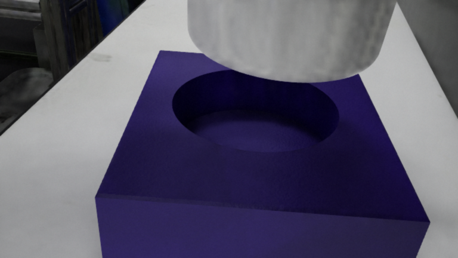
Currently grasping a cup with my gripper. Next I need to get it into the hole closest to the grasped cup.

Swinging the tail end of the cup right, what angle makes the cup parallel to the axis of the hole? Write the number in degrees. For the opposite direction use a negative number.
-1
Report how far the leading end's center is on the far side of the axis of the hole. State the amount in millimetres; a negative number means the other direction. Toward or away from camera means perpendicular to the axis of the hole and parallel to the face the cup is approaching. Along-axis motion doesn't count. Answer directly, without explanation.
-11.7
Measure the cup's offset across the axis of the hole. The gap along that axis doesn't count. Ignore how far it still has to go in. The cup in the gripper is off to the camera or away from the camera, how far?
To the camera, 11.7 mm.
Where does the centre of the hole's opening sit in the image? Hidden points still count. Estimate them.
(255, 104)
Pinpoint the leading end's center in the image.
(280, 45)
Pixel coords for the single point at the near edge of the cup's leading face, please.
(278, 84)
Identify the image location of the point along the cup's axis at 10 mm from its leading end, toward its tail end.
(285, 16)
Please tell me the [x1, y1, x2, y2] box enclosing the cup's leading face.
[192, 15, 369, 86]
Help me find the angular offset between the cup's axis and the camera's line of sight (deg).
69 deg
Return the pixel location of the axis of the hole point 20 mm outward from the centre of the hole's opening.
(260, 57)
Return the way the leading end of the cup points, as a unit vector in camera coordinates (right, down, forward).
[-0.09, 0.84, 0.54]
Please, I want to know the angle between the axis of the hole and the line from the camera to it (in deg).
61 deg
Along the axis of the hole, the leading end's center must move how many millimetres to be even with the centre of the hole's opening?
30.0 mm
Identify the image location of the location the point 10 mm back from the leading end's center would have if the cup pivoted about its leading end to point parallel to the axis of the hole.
(284, 16)
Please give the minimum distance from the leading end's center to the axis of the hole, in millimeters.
13.4 mm
